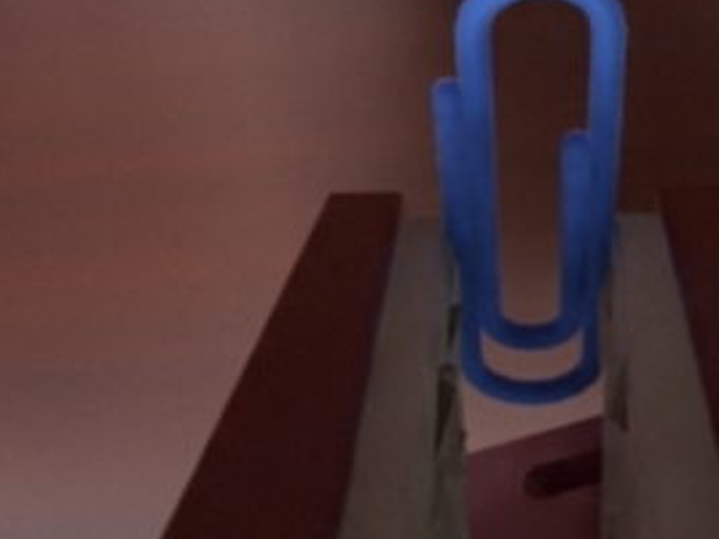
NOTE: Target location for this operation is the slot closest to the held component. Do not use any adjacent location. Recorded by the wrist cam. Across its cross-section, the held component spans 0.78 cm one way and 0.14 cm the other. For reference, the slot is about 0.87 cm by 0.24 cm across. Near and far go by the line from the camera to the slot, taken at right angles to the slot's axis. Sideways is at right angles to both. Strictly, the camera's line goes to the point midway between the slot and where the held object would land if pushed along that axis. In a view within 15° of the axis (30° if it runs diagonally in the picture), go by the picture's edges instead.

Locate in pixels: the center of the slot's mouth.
(591,467)
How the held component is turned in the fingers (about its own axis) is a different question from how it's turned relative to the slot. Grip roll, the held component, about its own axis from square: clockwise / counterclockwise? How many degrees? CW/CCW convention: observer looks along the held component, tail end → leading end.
0.6 deg clockwise
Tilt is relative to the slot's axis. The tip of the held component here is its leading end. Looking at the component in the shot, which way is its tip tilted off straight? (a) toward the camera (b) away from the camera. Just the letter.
b
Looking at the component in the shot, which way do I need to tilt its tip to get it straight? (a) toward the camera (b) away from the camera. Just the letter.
a
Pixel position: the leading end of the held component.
(532,401)
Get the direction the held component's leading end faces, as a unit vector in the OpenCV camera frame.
[0.03, 0.56, 0.83]
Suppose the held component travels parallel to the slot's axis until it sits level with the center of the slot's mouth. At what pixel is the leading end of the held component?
(587,466)
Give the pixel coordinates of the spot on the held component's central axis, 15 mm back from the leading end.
(529,207)
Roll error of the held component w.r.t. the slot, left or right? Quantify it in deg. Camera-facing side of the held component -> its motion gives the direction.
0.2 deg right
